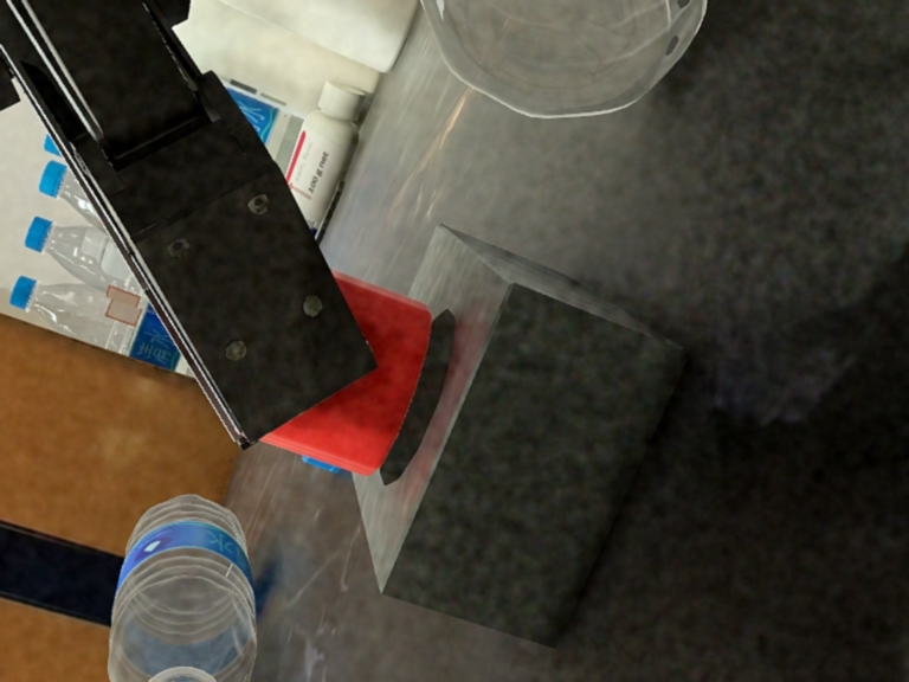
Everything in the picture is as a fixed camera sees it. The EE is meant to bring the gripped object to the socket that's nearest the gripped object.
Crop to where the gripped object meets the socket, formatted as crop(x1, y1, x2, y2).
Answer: crop(280, 230, 620, 570)
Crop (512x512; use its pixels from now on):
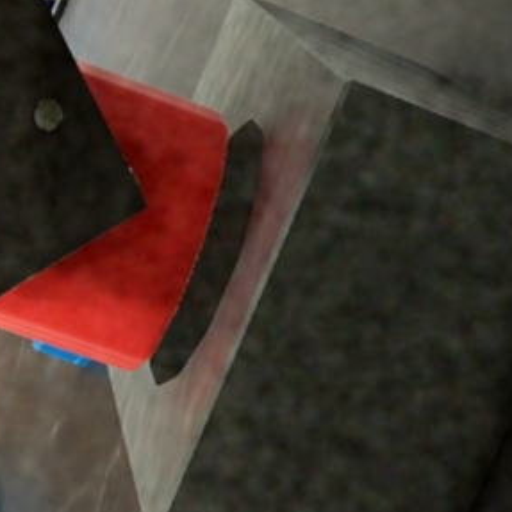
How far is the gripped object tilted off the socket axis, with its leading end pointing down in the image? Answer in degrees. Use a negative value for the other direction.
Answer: -1
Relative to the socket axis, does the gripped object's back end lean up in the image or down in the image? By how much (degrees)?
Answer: Down, 1°
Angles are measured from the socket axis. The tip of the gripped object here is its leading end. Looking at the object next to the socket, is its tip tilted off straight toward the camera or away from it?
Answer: Its tip is tilted off toward the camera.
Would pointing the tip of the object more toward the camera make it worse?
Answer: Yes
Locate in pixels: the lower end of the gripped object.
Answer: [182, 243]
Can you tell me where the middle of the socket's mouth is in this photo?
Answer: [204, 251]
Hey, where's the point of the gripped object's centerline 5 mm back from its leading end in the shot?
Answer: [146, 231]
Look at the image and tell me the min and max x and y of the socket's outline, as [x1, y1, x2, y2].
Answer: [149, 119, 262, 386]
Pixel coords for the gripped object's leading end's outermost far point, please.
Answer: [165, 236]
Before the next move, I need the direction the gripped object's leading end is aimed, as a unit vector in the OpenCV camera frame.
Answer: [0.93, 0.32, 0.17]
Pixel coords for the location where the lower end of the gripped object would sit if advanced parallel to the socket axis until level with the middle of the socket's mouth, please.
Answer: [204, 251]
